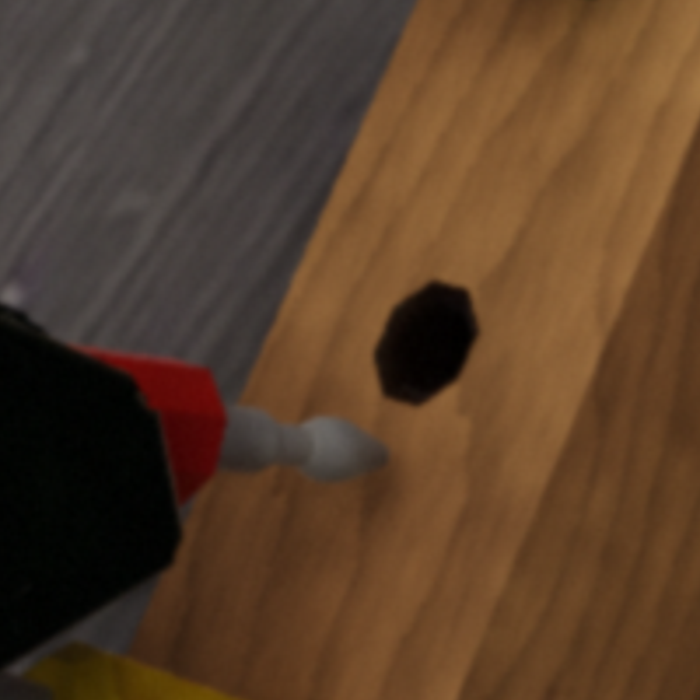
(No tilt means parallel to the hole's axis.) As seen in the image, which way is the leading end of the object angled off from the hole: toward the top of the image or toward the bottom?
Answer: top

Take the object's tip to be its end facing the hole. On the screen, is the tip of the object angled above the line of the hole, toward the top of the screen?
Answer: Yes

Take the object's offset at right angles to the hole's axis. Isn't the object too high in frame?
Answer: No

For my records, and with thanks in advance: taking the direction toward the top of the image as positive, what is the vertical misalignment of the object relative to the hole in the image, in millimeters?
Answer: -8.3 mm

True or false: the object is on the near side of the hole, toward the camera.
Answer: True

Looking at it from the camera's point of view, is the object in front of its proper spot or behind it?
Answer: front

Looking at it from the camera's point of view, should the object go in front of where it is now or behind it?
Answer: behind
